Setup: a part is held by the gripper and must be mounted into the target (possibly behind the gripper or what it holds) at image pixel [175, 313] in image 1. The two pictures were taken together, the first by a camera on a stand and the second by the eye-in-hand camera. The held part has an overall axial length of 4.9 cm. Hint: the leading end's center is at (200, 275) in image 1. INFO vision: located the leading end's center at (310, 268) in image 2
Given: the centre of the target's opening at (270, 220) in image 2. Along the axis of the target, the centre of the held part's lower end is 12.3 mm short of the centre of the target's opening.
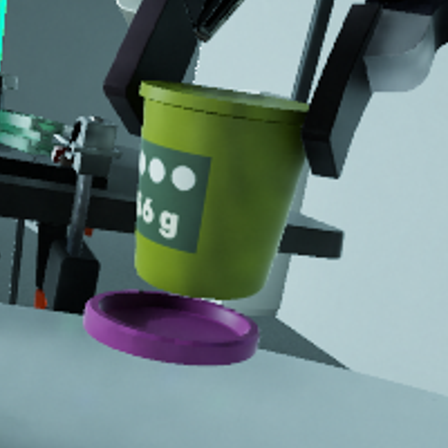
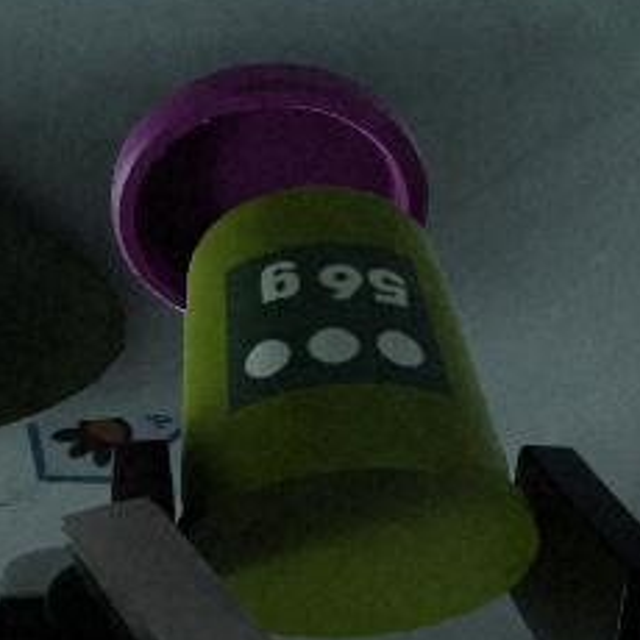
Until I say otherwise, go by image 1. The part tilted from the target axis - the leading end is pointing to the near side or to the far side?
Far side
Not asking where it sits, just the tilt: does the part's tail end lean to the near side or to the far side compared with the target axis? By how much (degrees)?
Near side, 7°
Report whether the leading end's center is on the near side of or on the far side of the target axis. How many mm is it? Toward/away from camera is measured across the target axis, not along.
Near side, 1 mm
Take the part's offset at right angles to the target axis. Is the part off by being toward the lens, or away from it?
Toward the lens, 1 mm.
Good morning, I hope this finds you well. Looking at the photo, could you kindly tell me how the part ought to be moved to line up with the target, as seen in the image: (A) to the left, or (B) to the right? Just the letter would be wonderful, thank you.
A
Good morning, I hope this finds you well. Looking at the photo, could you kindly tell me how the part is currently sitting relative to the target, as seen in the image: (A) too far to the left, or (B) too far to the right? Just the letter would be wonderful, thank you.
B
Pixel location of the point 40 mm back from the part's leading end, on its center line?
(221, 131)
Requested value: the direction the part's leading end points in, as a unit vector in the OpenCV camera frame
[-0.15, 0.93, 0.34]
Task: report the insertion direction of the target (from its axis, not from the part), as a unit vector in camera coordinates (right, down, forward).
[-0.18, 0.96, 0.21]
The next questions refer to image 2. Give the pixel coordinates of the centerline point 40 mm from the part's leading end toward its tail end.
(332, 499)
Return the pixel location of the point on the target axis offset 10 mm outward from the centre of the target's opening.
(273, 262)
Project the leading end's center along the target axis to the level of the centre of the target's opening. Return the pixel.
(304, 216)
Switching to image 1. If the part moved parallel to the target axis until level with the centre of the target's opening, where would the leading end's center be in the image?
(193, 317)
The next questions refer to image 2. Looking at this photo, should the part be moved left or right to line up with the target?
It should be moved left.
